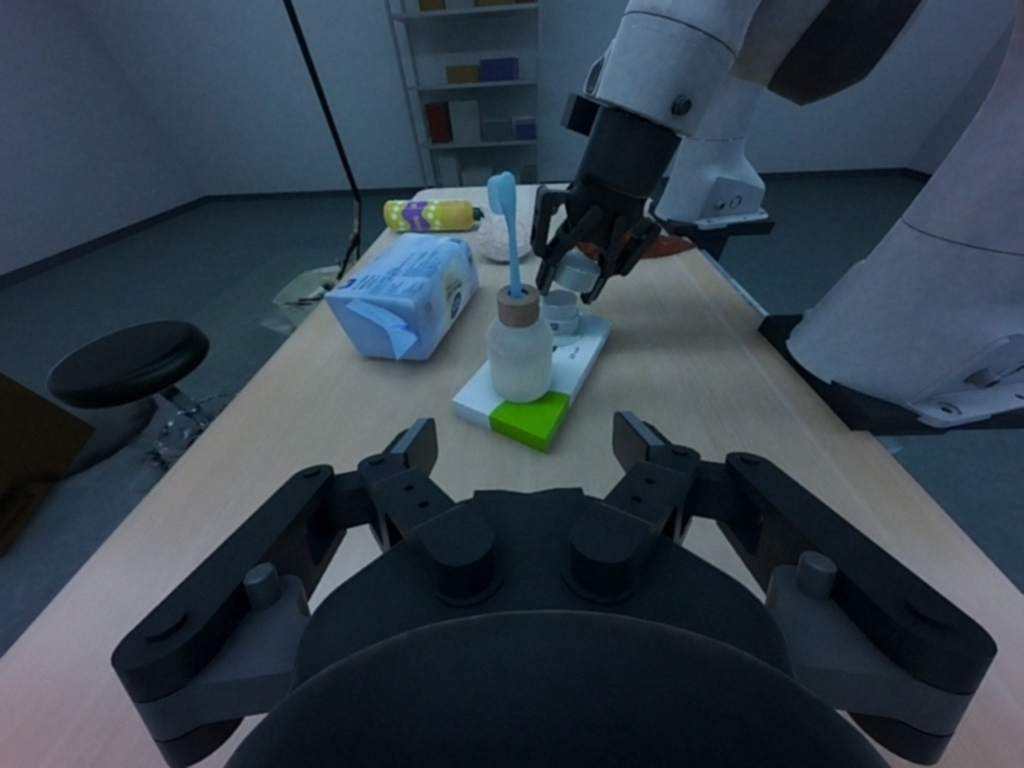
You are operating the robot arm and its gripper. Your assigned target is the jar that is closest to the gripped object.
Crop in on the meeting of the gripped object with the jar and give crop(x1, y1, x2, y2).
crop(520, 230, 620, 330)
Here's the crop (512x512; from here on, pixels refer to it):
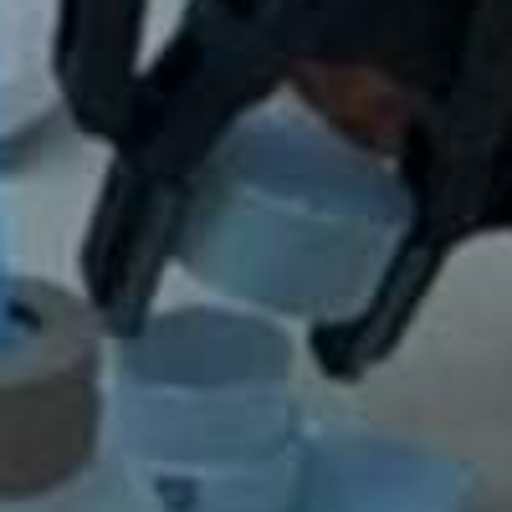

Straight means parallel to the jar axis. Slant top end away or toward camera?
toward

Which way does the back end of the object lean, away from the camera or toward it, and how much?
Away from the camera, 4 degrees.

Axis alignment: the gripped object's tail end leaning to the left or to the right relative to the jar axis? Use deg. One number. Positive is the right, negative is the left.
18

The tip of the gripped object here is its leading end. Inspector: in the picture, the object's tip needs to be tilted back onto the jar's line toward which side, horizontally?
Right

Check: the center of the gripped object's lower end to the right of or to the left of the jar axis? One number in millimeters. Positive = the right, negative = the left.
11.9

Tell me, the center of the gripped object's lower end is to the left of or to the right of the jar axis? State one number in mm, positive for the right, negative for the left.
11.9
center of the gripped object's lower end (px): (260, 258)
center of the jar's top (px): (200, 347)
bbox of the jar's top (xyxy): [107, 301, 292, 397]
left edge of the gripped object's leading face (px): (150, 218)
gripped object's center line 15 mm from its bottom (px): (287, 196)
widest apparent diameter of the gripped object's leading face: 233 px
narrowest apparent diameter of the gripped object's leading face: 91 px
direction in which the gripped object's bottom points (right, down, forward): [-0.28, 0.68, 0.67]
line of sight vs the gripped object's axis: 69 degrees
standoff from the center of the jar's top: 22.6 mm
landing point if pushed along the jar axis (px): (251, 346)
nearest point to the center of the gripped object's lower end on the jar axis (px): (207, 259)
